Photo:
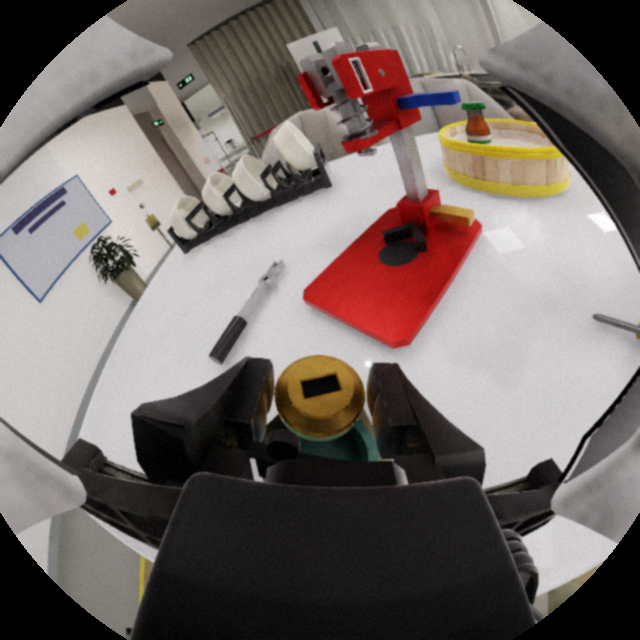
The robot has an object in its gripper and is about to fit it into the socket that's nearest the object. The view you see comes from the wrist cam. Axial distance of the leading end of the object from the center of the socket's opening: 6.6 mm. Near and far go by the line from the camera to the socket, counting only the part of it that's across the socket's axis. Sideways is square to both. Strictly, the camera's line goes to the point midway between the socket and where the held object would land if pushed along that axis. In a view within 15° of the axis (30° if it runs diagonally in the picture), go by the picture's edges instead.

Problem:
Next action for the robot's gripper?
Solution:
Tilt the object's back end 4.3° right and 6.1° away from the camera, pivoting on its leading end. Shift the object 12.6 mm right and 23.8 mm towards the camera. Then guide it straight in.
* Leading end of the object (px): (319, 400)
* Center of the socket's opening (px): (323, 455)
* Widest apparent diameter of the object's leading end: 85 px
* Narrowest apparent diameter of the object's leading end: 77 px
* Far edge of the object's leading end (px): (334, 366)
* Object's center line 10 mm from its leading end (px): (320, 391)
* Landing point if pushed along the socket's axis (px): (317, 405)
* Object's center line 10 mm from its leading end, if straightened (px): (322, 390)
